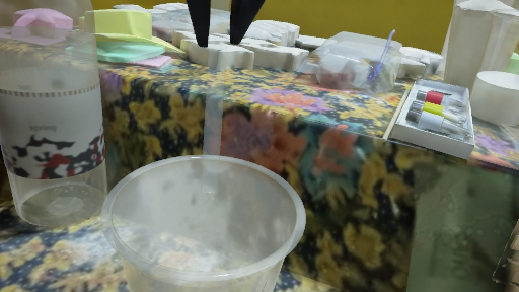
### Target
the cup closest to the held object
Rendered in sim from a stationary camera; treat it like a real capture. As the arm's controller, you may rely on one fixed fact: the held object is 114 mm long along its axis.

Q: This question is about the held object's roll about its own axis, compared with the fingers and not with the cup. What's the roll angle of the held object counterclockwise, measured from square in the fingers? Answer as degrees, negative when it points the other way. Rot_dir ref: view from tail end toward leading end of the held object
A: 0

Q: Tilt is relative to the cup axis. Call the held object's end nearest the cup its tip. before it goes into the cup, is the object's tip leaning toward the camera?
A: yes

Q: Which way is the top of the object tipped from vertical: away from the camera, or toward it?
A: away

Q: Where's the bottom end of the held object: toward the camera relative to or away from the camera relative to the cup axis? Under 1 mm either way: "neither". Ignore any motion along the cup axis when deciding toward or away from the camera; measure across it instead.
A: away
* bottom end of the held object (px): (209, 193)
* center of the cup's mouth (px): (208, 200)
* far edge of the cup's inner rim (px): (210, 157)
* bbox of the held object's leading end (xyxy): [200, 192, 217, 194]
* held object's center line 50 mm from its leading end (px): (215, 73)
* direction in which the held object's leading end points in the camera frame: [-0.08, 0.97, 0.21]
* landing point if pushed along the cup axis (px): (208, 196)
